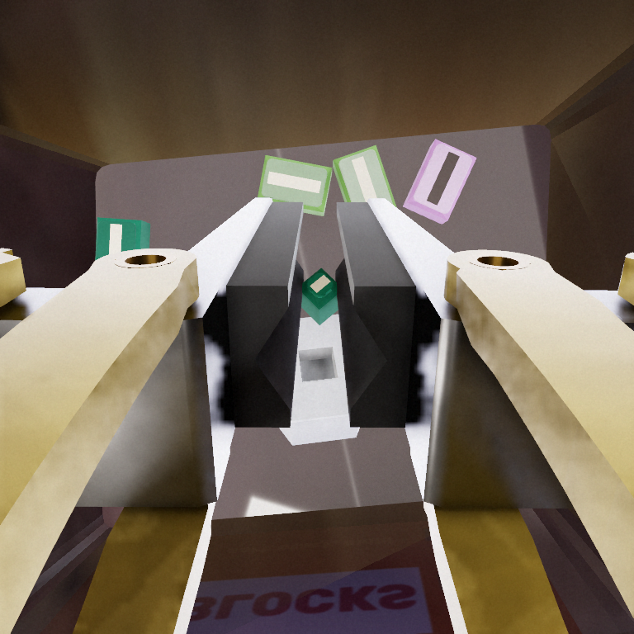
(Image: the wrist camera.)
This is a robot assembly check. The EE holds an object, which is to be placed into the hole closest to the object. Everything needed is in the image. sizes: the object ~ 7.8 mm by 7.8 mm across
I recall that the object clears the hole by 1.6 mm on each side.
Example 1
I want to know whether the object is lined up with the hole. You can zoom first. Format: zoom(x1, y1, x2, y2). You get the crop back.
zoom(210, 190, 430, 410)
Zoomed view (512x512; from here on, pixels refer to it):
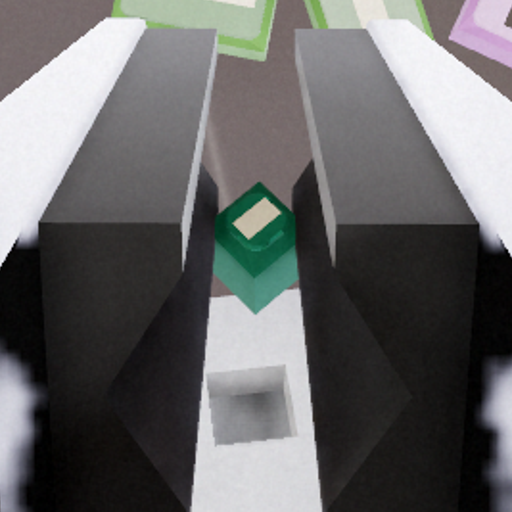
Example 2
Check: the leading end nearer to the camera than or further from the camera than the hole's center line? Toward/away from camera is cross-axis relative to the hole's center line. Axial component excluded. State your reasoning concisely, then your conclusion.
Leading end at (257, 268), hole at (251, 404)
Gap along the axis ≈ 34.1 mm
Pushed straight in, it lands at (253, 415)
Its miss has a component of 11.3 px nearer to the camera
Scale that way ≈ 6.68 px/mm
Offset = 11.3 / 6.68 = 1.7 mm
Answer: Nearer
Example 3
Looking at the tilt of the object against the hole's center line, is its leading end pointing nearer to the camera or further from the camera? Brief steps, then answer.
Leading end at (257, 268)
10 mm back along its center line: (257, 226)
If it were straight, that would be at (259, 212)
The difference has a component of 13.6 px nearer to the camera
At about 7.88 px/mm, that's 13.6 / 7.88 = 1.7 mm
Its tail end leans asin(1.7 / 10) = 10° that way, so its leading end points further from the camera
Answer: Further
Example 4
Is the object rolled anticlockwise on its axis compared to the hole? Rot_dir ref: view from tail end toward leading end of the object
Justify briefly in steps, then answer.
Across its leading end, its midline runs from (230, 290) to (284, 246)
Matched to the hole, that would run from (221, 272) to (293, 263)
So it's rolled about 35° anticlockwise
Answer: Yes
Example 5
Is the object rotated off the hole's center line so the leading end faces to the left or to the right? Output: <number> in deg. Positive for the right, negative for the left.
1
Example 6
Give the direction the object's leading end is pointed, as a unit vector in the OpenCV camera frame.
[0.01, 0.40, 0.92]
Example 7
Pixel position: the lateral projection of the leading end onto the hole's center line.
(254, 255)
